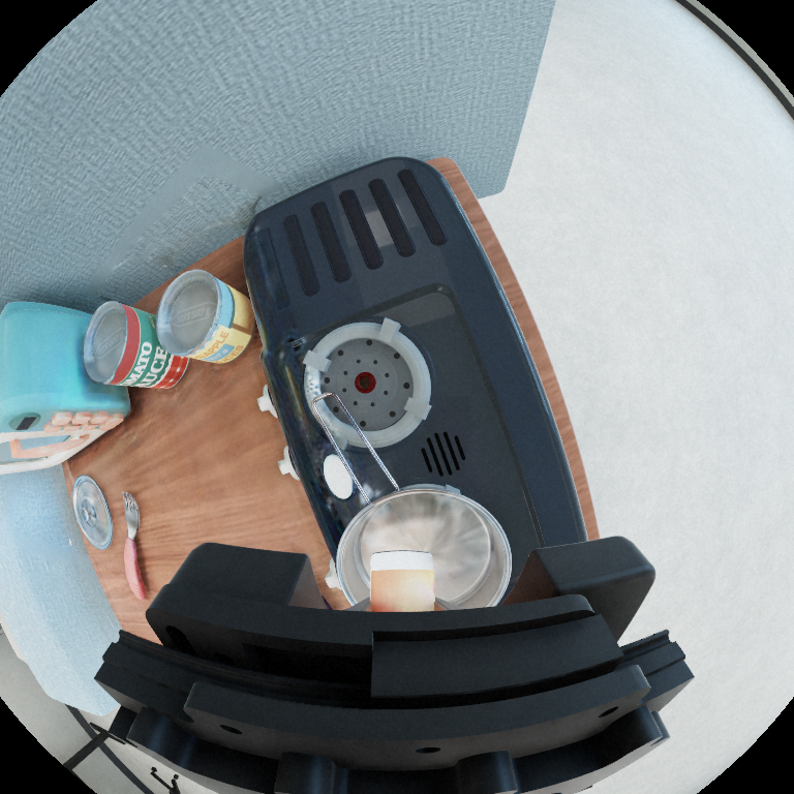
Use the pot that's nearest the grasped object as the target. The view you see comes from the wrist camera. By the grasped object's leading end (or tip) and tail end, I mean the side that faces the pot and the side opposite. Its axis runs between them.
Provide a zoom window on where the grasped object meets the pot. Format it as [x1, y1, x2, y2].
[220, 430, 550, 760]
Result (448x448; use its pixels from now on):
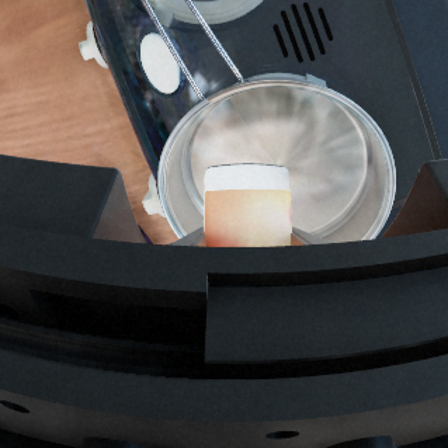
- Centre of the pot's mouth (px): (276,194)
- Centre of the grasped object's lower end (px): (245,224)
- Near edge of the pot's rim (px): (289,87)
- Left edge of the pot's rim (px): (164,179)
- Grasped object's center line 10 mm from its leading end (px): (246,243)
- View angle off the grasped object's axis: 42°
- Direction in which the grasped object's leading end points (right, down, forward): [-0.02, -0.16, 0.99]
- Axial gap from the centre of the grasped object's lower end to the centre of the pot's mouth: 24 mm
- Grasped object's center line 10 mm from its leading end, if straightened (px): (242,239)
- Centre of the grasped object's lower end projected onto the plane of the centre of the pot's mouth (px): (251,194)
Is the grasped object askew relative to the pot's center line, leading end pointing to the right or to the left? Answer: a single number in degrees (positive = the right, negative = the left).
-8
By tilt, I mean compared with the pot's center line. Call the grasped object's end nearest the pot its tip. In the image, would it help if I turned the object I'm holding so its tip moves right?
Yes
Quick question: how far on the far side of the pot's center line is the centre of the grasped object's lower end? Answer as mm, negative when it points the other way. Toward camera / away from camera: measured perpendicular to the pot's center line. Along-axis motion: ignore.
2
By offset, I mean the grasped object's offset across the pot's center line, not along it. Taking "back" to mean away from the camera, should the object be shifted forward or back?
forward
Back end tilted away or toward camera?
away
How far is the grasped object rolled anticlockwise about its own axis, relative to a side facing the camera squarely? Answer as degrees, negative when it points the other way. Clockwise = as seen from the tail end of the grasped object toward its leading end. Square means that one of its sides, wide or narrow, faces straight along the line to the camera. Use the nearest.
-2
